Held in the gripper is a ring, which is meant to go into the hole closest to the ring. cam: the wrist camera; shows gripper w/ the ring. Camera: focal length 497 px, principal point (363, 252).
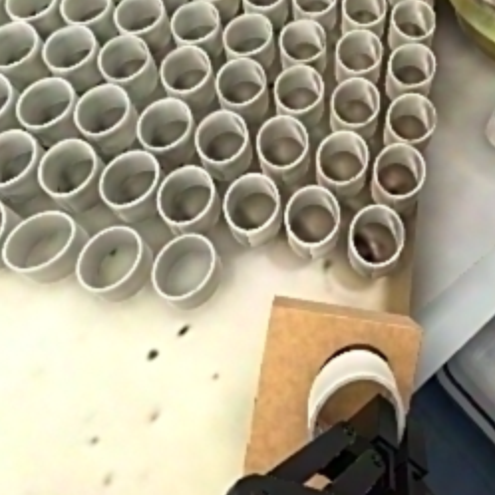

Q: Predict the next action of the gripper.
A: Swing the ring's tail end 4 degrees right and 8 degrees to the near side, pivoting on its leading end. Shift the ring 1 mm right and 3 mm to the far side. Then guide it straight in.

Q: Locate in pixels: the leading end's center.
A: (352, 399)

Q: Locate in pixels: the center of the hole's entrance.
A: (353, 392)

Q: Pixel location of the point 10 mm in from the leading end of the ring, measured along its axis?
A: (354, 415)

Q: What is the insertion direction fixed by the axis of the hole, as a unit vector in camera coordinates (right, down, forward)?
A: [-0.13, -0.06, 0.99]

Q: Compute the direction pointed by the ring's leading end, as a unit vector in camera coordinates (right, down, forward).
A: [-0.10, -0.20, 0.97]

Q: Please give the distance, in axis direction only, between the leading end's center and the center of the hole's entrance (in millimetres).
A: 12

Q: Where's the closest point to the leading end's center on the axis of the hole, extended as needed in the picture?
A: (357, 405)

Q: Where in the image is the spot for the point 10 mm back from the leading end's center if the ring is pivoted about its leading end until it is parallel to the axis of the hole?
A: (355, 410)

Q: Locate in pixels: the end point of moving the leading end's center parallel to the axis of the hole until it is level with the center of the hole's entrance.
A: (348, 386)
